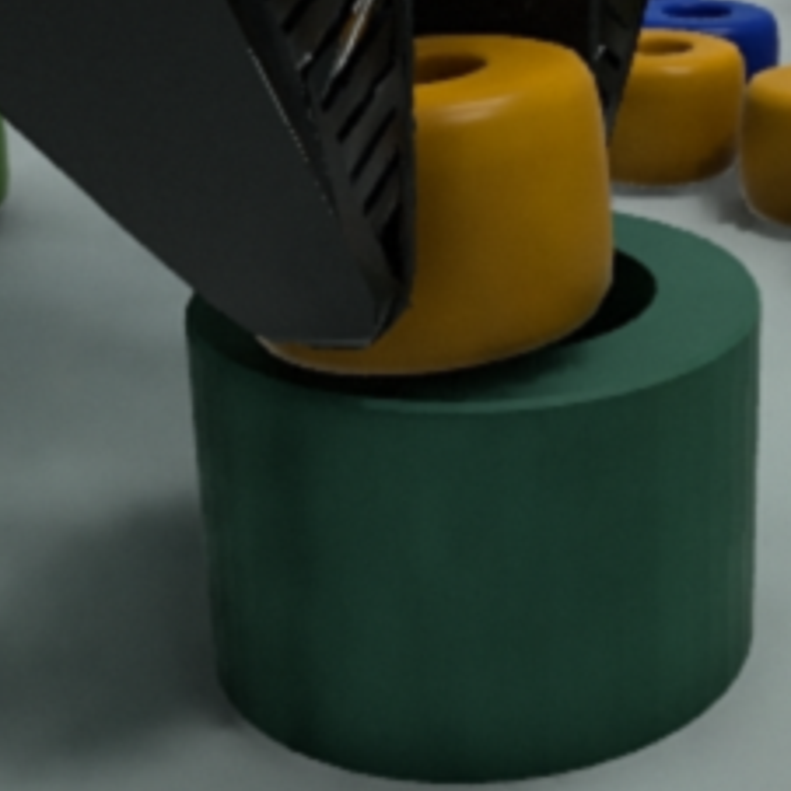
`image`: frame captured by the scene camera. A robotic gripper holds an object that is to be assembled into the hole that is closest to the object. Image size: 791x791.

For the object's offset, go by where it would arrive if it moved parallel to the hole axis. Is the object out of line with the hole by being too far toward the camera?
Yes
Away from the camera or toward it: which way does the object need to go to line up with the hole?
away
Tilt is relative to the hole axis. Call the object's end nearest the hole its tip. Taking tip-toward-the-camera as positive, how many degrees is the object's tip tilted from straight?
1.9 degrees
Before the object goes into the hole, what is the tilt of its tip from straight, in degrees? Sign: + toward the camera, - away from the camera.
+1.9°
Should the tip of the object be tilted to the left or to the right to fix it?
The tip should be tilted to the left.
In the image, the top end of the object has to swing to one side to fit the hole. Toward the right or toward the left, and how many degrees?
Toward the right, 4.5°
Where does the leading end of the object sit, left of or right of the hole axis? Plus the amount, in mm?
Left, 3.5 mm
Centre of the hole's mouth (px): [477, 287]
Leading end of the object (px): [434, 316]
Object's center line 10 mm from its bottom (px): [418, 189]
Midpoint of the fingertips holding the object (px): [438, 275]
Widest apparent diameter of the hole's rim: 362 px
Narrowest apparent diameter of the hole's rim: 127 px
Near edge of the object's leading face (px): [433, 381]
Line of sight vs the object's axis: 70.5°
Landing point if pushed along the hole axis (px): [434, 332]
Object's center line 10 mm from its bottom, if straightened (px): [429, 190]
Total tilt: 4.8°
